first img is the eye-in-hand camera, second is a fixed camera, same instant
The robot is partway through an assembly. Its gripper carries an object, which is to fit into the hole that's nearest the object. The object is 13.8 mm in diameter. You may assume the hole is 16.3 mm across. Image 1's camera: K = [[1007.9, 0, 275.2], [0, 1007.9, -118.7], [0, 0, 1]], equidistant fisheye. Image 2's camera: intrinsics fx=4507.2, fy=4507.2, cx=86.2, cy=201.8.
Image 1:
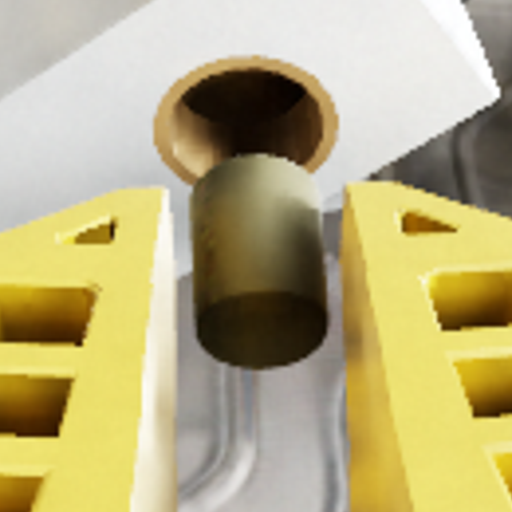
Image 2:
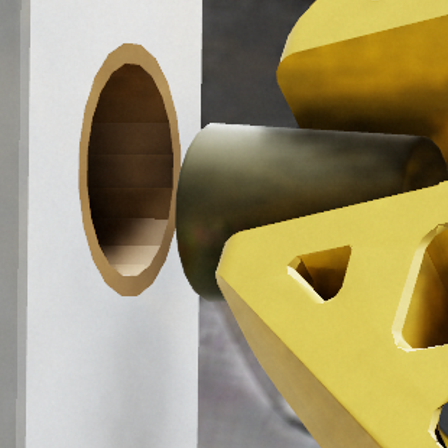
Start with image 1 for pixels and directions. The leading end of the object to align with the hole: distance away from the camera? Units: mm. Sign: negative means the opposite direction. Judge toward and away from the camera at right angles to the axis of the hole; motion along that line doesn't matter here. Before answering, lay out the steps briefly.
Image 1: leading end at x=254, y=201, hole at x=246, y=130
Image 2: leading end at x=208, y=212, hole at x=131, y=169
Let g be the gap along the axis, d the offset away from image 1's camera, and s the offset to the right in image 1
s ≈ 0.3 mm
In image 1 it looks 7.6 mm out along the axis: 0.64 g + 0.77 d = 7.6
In image 2 it looks 6.0 mm out along the axis: 0.91 g + 0.34 d + 0.22 s = 6.0
Solving: g = 4.1 mm, d = 6.5 mm
=> -6.5

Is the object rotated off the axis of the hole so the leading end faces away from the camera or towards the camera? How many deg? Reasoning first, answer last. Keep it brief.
If it were straight, the object would be seen about 44° from end-on
It's seen about 44° from end-on
Its back end leans 44 - 44 = 0°
=> 0°

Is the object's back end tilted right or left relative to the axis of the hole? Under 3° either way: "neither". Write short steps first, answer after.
Leading end at x=254, y=201
10 mm back along its center line: x=258, y=270
If it were straight, that would be at x=260, y=270
The difference has a component of 1.6 px left
At about 10.29 px/mm, that's 1.6 / 10.29 = 0.2 mm
Its back end leans asin(0.2 / 10) = 1° that way, so its leading end points right
=> neither
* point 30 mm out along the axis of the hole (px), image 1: x=263, y=358
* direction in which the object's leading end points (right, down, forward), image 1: [-0.05, -0.43, 0.90]
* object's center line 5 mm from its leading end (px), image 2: x=268, y=213
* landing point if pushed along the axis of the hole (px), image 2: x=159, y=211
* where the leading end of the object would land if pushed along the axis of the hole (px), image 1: x=252, y=175
